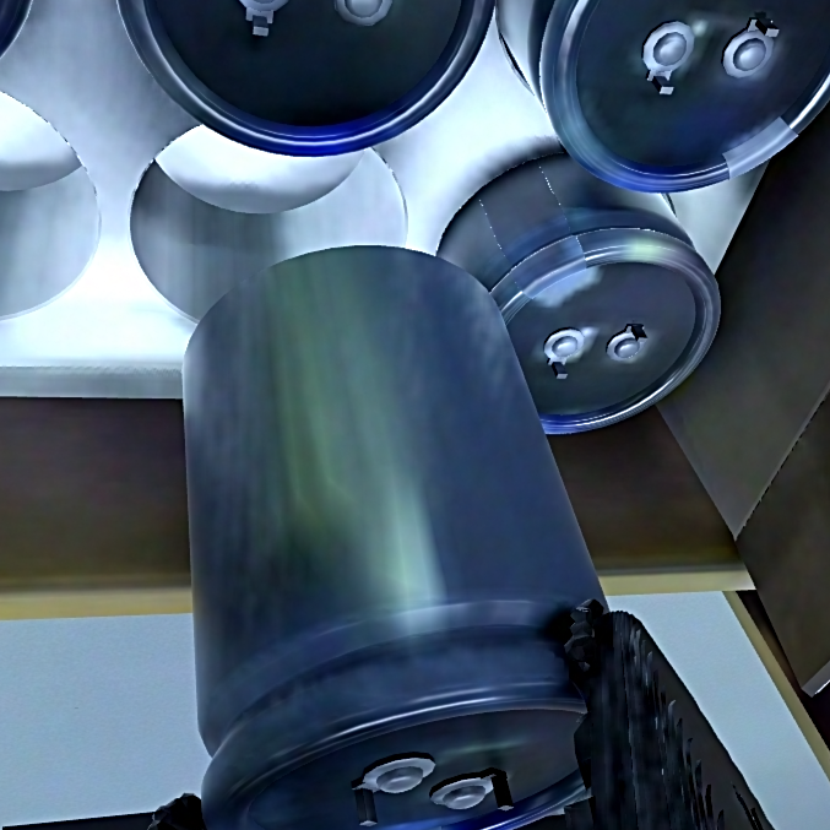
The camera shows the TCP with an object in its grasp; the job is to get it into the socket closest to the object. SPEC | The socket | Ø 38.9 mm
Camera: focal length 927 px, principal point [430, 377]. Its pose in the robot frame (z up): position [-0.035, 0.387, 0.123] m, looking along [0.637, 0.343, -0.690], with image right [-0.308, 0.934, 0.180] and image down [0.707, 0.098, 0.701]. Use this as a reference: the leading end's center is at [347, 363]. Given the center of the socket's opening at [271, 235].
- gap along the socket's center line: 32.3 mm
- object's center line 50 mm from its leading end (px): [435, 794]

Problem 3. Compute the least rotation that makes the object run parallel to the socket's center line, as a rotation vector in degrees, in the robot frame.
[3, -3, 0]
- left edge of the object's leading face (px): [184, 388]
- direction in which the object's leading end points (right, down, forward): [-0.21, -0.74, 0.64]

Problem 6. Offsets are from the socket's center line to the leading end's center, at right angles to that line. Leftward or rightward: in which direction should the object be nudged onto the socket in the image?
Leftward
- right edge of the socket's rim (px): [406, 220]

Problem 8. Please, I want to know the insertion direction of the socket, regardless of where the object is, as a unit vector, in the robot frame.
[0.00, 0.00, -1.00]

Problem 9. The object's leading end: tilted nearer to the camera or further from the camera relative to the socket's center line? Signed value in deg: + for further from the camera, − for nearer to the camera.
-3

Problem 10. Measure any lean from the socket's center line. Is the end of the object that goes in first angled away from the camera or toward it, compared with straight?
toward
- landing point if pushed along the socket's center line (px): [320, 207]

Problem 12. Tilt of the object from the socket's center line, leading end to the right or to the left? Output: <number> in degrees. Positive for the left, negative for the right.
+1

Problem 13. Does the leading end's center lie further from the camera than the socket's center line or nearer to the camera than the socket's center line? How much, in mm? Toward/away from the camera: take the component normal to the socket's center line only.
nearer, 3.9 mm

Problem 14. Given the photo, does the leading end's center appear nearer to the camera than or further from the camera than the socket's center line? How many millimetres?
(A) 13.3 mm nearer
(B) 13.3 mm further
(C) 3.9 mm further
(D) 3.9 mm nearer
D
